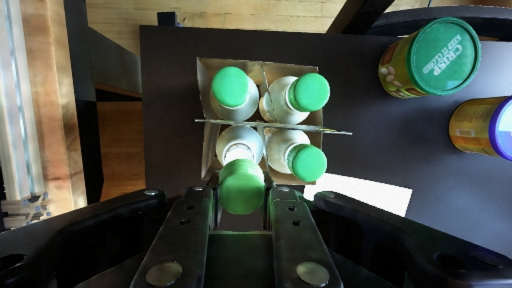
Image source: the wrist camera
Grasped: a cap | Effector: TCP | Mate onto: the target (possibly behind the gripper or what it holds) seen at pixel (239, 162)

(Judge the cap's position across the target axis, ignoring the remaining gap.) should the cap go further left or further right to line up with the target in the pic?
further left

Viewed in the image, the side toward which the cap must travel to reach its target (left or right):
Left

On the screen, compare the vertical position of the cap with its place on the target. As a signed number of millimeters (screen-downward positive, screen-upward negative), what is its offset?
+5 mm

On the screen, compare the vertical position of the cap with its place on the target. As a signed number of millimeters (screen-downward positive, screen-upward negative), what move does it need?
-5 mm

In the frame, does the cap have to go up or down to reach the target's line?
It has to go up in the frame.

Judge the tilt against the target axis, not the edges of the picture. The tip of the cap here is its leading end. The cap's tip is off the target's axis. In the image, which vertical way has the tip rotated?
Up
